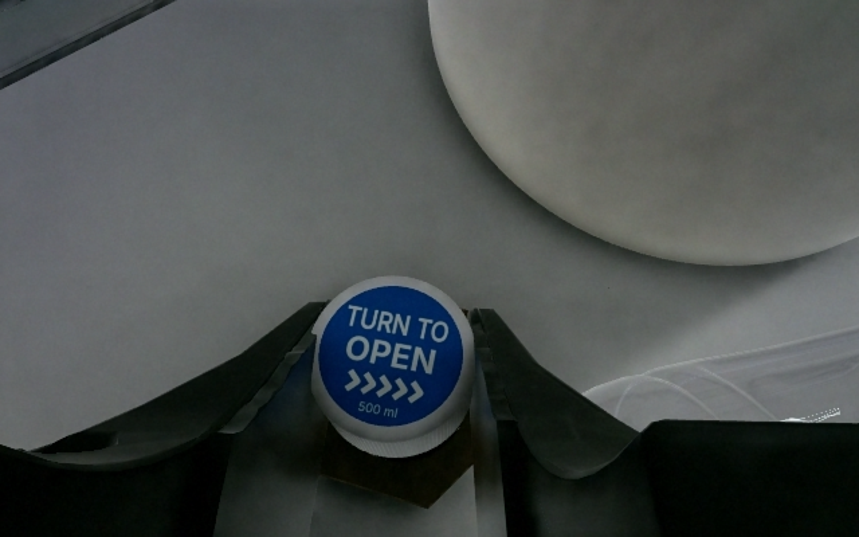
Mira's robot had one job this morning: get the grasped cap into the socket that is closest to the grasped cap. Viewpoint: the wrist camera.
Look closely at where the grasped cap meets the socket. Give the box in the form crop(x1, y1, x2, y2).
crop(270, 270, 520, 520)
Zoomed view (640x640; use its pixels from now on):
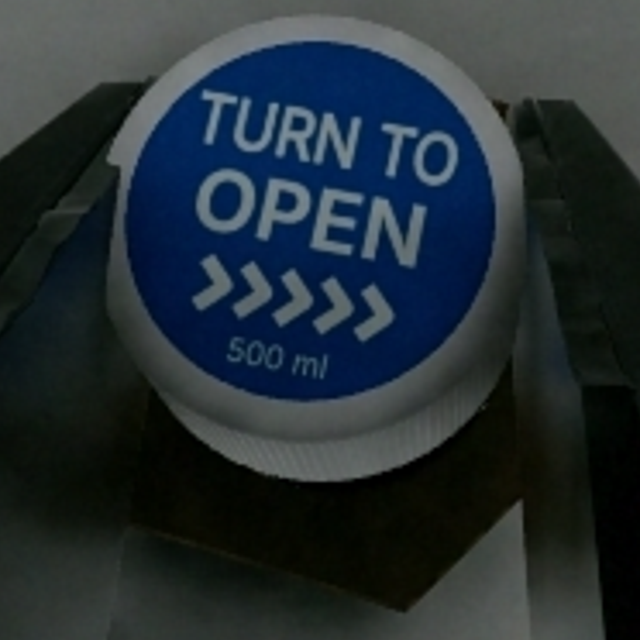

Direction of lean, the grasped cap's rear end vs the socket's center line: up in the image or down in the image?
Up

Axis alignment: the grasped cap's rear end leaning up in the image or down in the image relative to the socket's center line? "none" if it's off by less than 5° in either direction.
Up

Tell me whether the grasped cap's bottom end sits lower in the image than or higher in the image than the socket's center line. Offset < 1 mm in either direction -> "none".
none

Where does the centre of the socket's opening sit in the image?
(337, 312)

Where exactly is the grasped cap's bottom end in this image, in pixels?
(326, 279)

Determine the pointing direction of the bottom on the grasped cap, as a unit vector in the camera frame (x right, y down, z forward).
[0.02, 0.38, 0.93]

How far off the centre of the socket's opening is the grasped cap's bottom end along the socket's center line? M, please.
Hard to tell when looking along the axis: probably 0.016 to 0.034 m. A side view would settle it.

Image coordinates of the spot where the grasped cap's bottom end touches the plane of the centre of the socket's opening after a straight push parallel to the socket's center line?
(338, 316)
